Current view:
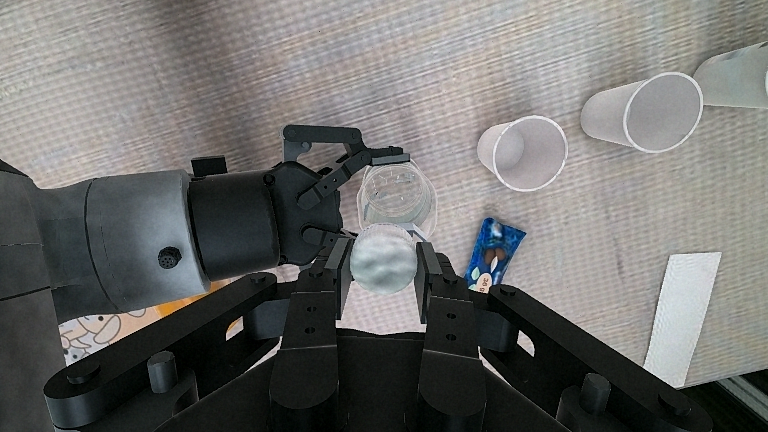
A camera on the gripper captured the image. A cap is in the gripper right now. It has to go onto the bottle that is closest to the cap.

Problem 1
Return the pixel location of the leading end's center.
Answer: (384, 251)
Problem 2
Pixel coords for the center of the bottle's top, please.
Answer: (405, 252)
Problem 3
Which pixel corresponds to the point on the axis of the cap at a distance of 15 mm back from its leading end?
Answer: (383, 264)
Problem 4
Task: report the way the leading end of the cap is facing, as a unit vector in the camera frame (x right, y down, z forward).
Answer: [0.02, -0.29, 0.96]
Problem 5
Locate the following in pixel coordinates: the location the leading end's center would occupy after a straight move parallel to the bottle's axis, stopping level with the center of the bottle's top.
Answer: (384, 247)
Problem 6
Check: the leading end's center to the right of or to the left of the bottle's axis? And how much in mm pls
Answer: left, 10.8 mm
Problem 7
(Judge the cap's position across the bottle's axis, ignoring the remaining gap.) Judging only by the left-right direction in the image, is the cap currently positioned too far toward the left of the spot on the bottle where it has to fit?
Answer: Yes
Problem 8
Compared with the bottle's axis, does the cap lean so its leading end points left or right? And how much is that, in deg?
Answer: right, 1.5°
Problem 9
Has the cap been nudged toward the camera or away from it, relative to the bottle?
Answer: Toward it
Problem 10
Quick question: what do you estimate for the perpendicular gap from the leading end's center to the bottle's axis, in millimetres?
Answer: 11.5 mm
